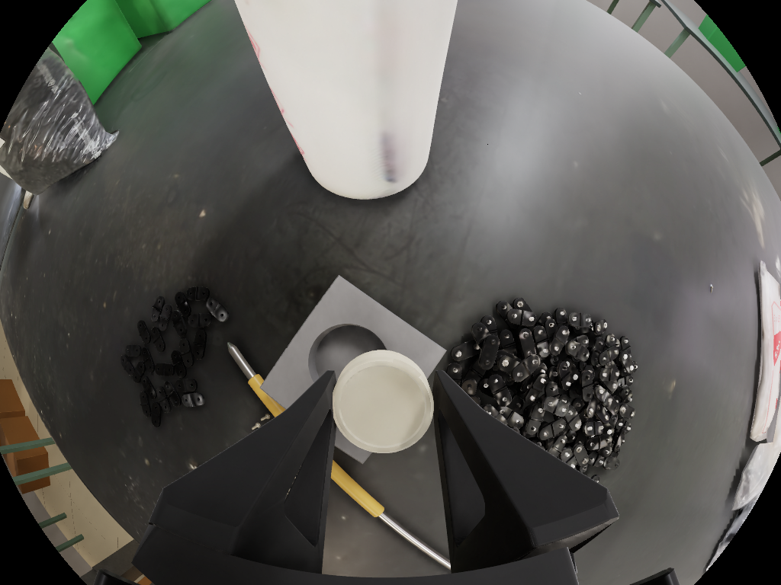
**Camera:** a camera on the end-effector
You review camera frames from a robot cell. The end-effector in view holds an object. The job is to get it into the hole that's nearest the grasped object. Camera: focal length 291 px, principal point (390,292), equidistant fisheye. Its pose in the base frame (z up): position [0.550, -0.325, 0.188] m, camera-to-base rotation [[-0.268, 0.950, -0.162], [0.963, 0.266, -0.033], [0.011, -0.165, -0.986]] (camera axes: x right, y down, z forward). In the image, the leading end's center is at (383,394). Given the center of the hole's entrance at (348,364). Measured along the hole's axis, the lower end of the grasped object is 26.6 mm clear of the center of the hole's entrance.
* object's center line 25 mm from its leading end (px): (382,408)
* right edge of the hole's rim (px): (390,364)
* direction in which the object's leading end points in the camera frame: [-0.01, 0.15, 0.99]
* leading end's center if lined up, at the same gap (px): (340,369)
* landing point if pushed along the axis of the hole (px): (383,385)
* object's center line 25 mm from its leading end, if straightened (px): (382,407)
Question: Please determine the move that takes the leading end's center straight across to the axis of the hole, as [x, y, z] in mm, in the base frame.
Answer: [-5.5, -20.9, 0.0]
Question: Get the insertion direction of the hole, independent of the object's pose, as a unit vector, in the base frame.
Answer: [0.00, 0.00, -1.00]
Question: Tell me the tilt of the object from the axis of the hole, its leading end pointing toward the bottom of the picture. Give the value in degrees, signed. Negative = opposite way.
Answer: -1
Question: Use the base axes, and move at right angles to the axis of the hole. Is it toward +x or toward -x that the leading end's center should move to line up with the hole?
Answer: -x
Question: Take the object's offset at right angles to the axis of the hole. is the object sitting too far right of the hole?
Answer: yes
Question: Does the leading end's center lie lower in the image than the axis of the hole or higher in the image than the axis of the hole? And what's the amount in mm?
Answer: lower, 10.9 mm
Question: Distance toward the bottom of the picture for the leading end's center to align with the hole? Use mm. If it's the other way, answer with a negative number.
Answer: -10.9
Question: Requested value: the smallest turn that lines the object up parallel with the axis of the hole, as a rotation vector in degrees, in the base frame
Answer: [0, -1, 0]
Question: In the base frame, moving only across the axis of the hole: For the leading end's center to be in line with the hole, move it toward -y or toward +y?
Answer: -y
